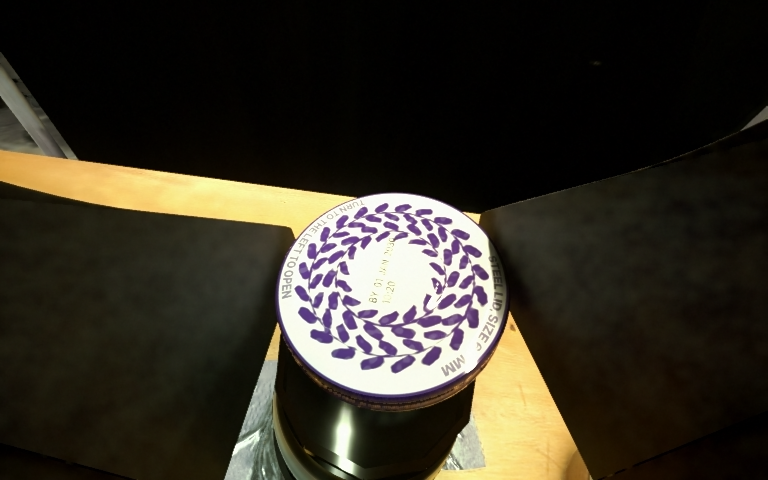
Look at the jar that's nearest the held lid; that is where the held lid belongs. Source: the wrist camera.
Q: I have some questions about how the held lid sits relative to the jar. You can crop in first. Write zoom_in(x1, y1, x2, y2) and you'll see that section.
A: zoom_in(190, 90, 580, 480)
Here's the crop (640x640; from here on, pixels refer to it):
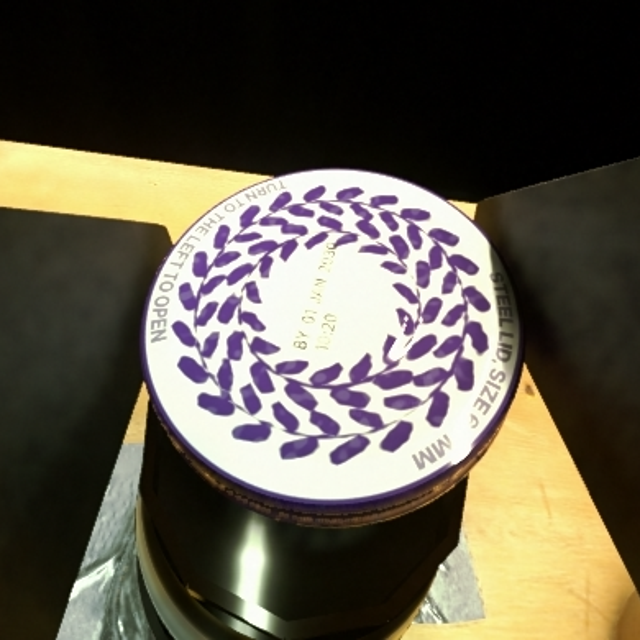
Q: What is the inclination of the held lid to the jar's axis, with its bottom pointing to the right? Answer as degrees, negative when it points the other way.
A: 9
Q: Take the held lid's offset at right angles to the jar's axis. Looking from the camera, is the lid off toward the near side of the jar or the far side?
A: Far side
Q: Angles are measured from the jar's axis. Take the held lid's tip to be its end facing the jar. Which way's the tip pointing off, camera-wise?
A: Away from the camera.
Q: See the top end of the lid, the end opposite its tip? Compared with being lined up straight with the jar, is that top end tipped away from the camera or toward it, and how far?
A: Toward the camera, 8 degrees.
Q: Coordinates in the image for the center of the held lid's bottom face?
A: (330, 322)
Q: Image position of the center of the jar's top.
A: (311, 426)
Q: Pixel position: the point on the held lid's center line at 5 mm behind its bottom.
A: (329, 308)
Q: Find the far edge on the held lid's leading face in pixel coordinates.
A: (365, 195)
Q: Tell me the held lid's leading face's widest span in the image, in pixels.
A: 366
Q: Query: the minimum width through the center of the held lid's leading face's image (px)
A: 333
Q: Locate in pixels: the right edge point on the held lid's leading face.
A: (516, 364)
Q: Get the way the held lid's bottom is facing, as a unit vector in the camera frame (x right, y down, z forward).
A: [0.06, 0.61, 0.79]
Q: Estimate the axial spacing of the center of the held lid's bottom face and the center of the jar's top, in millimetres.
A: 12.4
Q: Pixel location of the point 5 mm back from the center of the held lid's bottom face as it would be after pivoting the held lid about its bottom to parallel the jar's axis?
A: (334, 306)
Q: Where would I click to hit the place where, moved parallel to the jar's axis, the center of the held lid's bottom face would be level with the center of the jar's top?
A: (320, 355)
